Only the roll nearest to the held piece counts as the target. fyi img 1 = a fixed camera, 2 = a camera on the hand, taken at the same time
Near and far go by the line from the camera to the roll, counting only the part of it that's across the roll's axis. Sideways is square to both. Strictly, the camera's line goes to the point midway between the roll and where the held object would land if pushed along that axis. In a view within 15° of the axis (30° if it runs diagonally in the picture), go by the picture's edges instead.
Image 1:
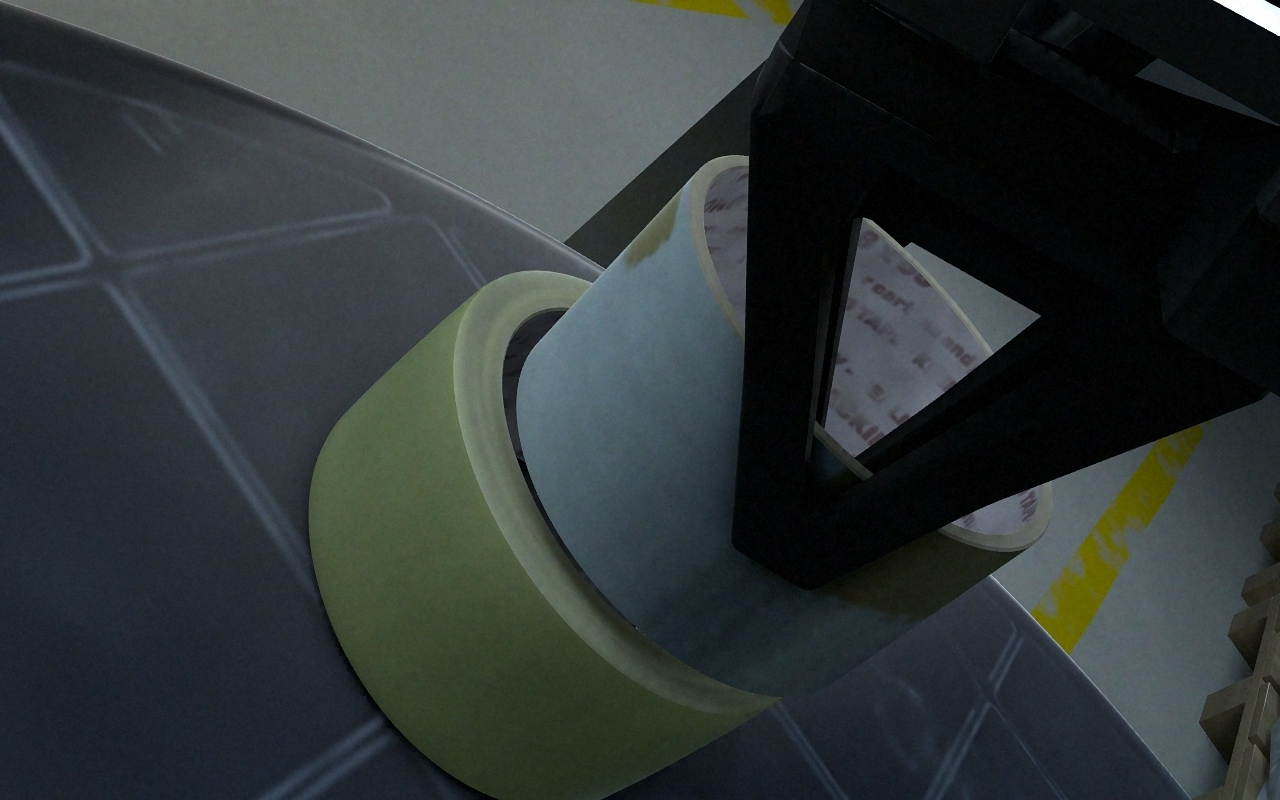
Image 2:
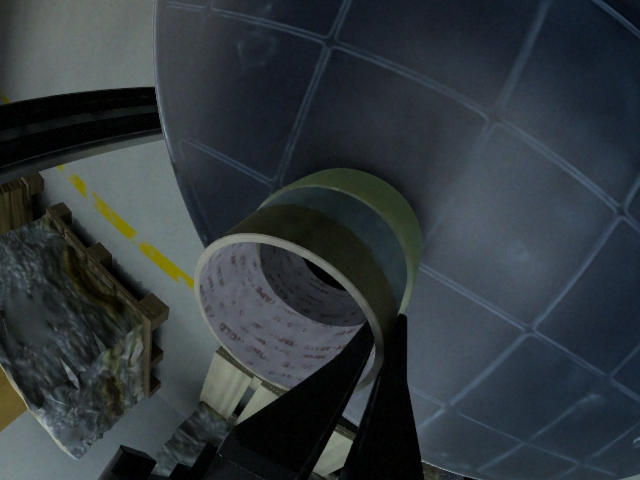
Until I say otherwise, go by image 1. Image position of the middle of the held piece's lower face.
[699, 495]

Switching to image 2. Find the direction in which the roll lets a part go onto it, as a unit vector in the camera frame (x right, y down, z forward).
[0.37, -0.37, 0.85]

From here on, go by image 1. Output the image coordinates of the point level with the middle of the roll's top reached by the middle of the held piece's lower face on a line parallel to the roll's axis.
[680, 509]

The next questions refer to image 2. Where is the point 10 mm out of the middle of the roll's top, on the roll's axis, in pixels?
[313, 283]

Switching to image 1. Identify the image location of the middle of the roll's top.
[656, 474]

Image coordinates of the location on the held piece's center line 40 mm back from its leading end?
[845, 369]

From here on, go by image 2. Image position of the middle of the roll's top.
[321, 274]

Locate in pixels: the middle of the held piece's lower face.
[323, 267]

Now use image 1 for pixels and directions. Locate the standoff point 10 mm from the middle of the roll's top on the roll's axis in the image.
[693, 448]

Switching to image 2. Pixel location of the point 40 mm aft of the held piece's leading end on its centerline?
[287, 317]

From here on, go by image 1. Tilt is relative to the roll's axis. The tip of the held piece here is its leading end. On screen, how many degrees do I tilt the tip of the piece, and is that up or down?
5.3°, up

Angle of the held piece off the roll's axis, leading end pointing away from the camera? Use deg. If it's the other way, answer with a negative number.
1.3

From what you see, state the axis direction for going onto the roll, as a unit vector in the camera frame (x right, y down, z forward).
[-0.68, 0.52, 0.51]

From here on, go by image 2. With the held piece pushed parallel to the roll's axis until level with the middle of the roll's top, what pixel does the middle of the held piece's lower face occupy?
[326, 262]
